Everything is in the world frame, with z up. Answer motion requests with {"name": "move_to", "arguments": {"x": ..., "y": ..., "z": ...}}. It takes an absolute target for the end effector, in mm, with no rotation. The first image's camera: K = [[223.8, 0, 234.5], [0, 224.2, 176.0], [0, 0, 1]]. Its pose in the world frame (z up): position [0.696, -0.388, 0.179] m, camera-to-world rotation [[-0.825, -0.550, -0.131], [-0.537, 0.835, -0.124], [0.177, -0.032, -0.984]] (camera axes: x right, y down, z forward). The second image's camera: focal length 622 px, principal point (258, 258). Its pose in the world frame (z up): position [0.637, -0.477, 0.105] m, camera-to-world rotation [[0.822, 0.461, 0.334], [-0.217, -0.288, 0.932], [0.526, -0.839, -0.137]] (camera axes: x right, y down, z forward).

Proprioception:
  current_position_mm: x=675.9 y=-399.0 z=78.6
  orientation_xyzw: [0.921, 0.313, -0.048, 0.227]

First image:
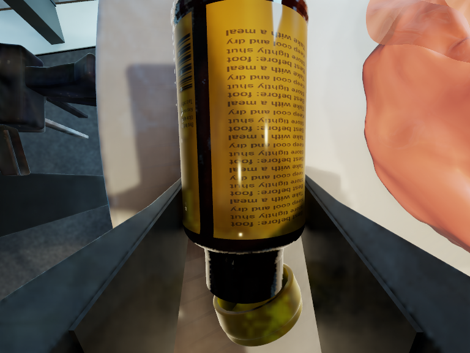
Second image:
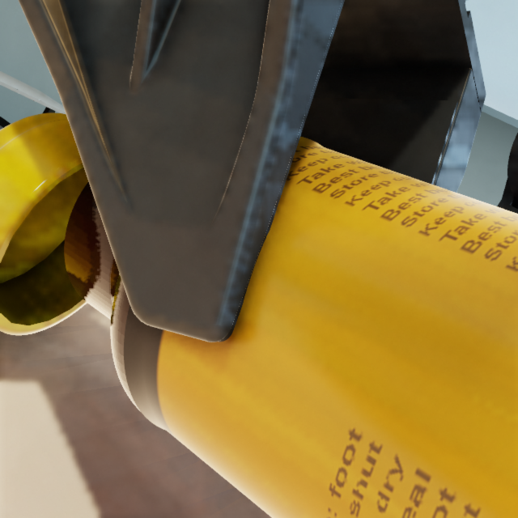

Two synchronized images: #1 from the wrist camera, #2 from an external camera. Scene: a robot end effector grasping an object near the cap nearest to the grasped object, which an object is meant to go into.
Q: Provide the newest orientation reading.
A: [0.921, 0.313, -0.048, 0.227]
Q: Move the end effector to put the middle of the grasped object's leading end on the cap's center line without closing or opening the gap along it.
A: {"name": "move_to", "arguments": {"x": 674.2, "y": -401.3, "z": 69.6}}
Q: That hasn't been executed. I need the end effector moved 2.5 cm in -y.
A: {"name": "move_to", "arguments": {"x": 675.9, "y": -424.0, "z": 78.6}}
